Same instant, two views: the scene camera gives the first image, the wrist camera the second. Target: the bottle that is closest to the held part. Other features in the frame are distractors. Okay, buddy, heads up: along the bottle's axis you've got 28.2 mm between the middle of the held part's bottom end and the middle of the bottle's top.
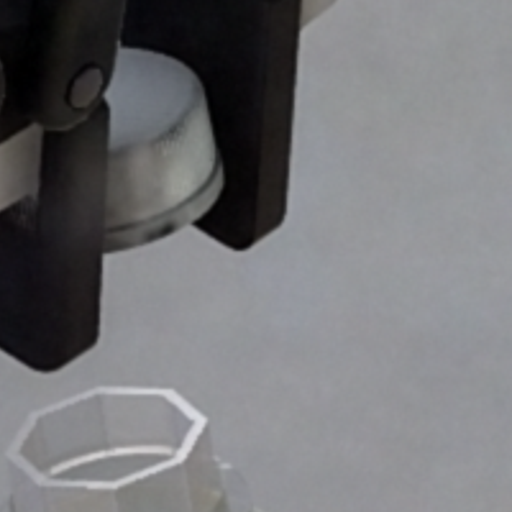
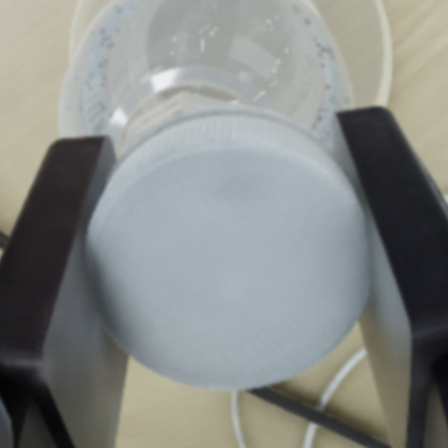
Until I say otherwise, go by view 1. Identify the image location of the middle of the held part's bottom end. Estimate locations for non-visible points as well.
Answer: [98, 195]
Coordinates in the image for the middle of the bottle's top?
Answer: [106, 437]
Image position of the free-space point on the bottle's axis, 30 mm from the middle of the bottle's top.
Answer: [65, 210]
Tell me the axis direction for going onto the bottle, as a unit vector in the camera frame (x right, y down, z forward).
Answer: [0.12, 0.85, 0.52]
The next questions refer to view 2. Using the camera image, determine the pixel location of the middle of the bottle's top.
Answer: [190, 175]
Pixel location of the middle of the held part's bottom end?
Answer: [229, 230]
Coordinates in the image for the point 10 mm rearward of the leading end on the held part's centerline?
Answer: [228, 268]
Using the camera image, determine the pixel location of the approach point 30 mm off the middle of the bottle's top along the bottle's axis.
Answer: [170, 253]
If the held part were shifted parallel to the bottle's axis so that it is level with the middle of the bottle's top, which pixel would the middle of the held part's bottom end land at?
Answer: [232, 162]
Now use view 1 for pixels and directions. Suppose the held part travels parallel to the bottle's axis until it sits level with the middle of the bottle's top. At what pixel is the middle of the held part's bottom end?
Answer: [135, 408]
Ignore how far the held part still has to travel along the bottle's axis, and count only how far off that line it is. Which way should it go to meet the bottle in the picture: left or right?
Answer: Left
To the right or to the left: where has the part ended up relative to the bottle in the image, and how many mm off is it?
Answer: To the right, 3.9 mm
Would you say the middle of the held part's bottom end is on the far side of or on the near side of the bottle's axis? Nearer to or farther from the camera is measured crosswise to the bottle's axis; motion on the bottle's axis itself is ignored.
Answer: Far side
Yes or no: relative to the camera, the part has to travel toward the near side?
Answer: Yes
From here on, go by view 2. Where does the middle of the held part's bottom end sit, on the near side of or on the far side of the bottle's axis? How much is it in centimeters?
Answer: Near side, 0.30 cm
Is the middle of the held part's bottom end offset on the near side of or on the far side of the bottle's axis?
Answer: Near side
